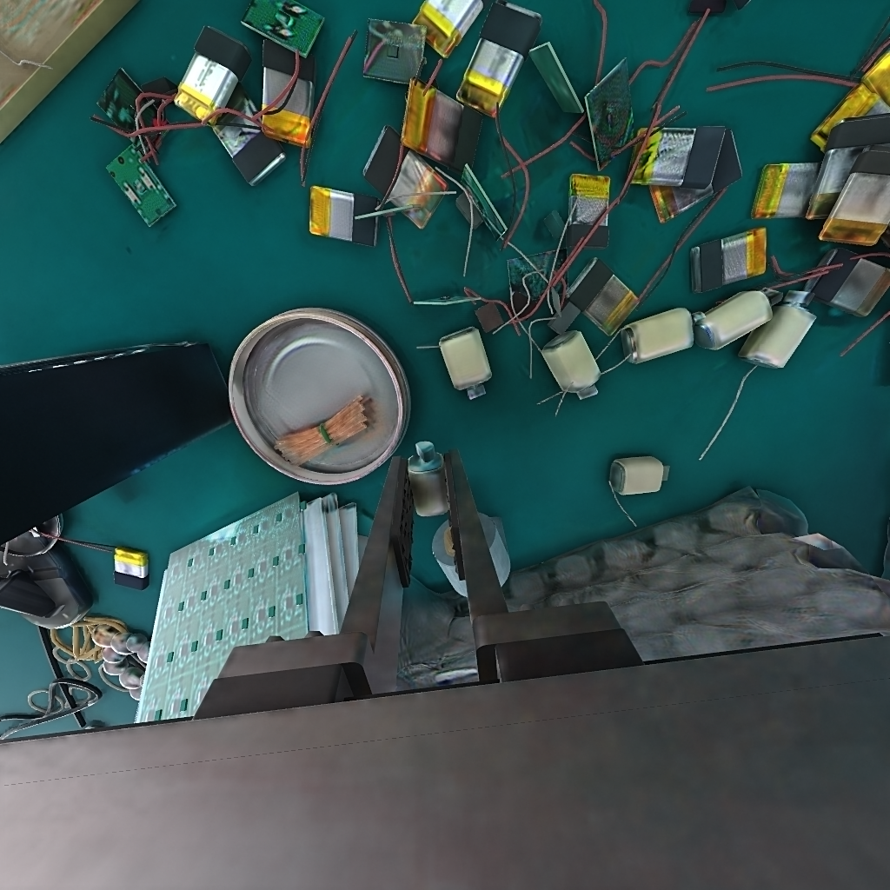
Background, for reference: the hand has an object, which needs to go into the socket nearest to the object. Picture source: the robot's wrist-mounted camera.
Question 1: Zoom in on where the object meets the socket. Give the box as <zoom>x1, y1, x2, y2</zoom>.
<zoom>330, 390, 530, 590</zoom>
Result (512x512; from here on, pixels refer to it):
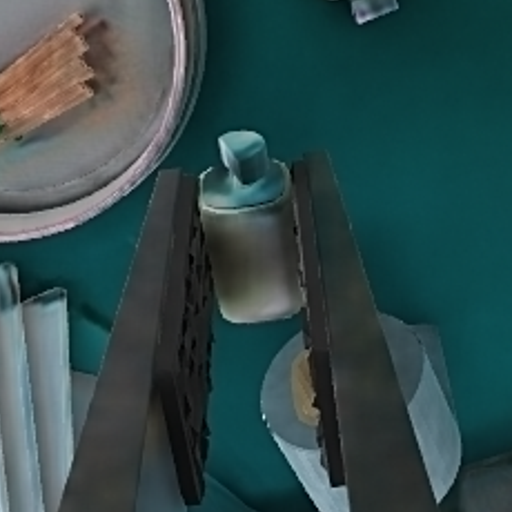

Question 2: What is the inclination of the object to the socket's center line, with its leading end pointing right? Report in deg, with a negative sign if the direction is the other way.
-14

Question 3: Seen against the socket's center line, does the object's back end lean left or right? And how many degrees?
14° right

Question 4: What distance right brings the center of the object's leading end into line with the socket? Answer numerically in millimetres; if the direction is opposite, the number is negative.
5.8

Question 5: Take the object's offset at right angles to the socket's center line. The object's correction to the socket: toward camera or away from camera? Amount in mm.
Toward camera, 4.3 mm.
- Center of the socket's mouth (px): (340, 375)
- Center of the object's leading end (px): (263, 298)
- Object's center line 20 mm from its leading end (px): (248, 208)
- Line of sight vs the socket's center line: 44°
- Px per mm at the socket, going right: 5.3
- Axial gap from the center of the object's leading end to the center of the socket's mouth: 21.6 mm
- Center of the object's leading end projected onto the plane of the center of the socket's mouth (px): (305, 376)
